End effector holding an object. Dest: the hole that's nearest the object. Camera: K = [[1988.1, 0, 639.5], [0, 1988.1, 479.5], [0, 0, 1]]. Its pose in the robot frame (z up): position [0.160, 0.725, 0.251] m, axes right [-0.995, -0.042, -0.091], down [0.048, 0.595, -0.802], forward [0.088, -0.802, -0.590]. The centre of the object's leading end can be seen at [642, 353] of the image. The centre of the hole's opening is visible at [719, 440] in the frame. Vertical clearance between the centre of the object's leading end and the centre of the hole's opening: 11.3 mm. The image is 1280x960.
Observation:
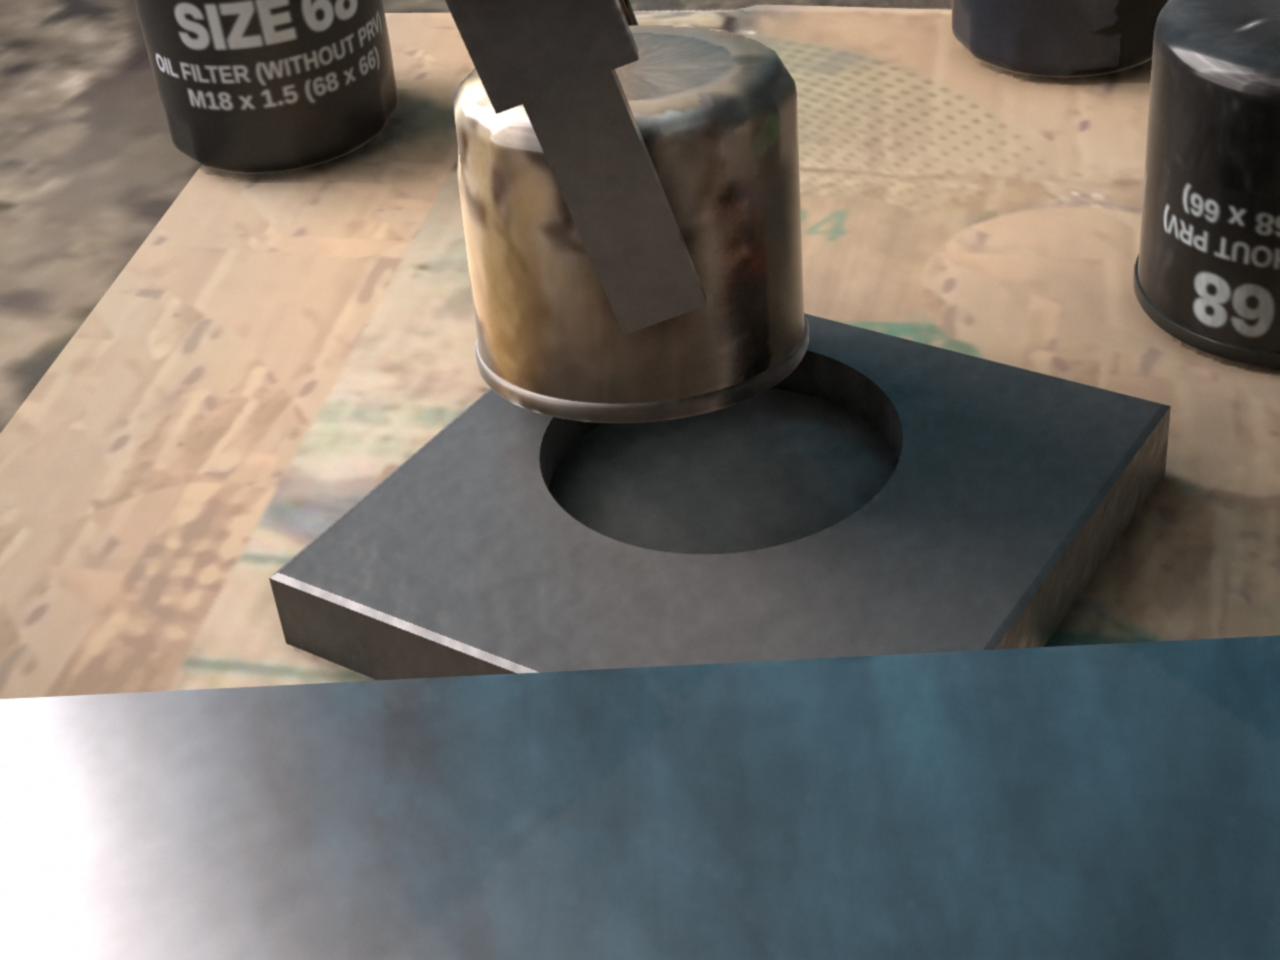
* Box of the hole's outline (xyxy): [540, 342, 903, 554]
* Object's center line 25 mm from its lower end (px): [633, 238]
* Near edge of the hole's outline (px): [733, 552]
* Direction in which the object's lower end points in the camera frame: [0.07, 0.87, 0.48]
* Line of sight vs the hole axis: 55°
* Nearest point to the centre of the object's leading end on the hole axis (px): [716, 393]
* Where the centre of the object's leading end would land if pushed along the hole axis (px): [647, 398]

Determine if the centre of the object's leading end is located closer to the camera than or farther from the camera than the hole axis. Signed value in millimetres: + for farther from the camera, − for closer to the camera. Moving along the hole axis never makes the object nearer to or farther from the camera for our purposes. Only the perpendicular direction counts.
17

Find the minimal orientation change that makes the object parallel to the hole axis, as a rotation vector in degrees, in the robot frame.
[-7, 1, 0]

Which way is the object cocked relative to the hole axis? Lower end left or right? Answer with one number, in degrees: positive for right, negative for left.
-1

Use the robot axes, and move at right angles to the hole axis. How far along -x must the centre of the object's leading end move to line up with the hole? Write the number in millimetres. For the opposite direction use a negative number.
15

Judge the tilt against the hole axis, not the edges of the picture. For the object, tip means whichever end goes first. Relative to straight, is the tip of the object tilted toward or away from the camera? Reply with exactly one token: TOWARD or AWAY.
TOWARD

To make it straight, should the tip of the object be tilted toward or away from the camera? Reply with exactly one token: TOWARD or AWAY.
AWAY

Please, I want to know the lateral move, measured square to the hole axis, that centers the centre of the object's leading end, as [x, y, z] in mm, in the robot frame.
[-15.2, 16.2, 0.0]
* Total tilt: 7°
